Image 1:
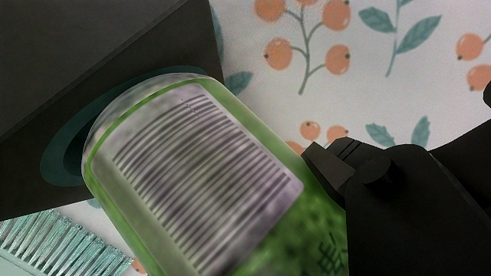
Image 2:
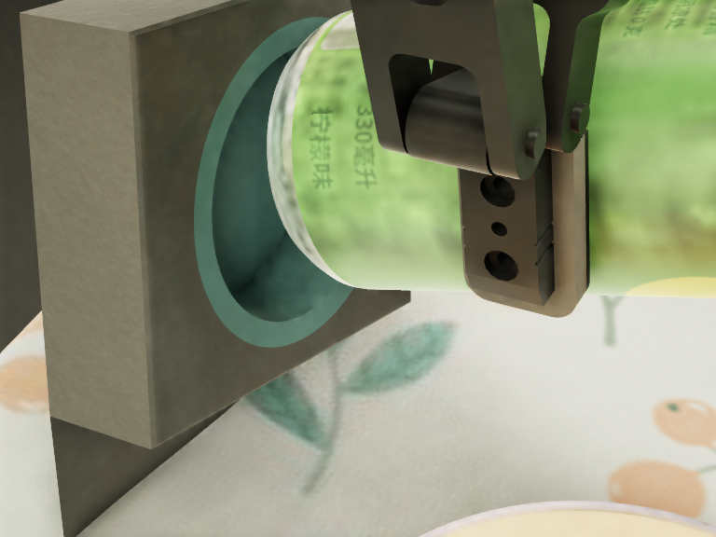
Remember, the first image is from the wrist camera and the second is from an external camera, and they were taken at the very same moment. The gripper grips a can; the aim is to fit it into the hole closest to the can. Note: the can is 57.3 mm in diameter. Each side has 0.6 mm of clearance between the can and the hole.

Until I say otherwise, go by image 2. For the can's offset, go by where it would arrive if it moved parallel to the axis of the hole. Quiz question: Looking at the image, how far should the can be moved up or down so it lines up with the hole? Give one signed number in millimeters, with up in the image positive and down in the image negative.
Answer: -8.4 mm
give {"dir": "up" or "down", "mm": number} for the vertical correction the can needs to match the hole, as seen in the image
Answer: {"dir": "down", "mm": 8.4}
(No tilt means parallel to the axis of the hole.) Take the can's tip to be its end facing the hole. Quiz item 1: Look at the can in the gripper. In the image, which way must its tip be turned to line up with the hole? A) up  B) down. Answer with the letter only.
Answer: A
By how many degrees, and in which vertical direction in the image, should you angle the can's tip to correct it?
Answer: 11° up
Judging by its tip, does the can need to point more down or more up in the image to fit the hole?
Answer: up
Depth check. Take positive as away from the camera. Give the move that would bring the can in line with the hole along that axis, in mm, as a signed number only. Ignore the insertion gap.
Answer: -3.0
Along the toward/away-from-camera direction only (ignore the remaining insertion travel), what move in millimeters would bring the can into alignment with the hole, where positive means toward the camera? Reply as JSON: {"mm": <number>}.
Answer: {"mm": 3.0}
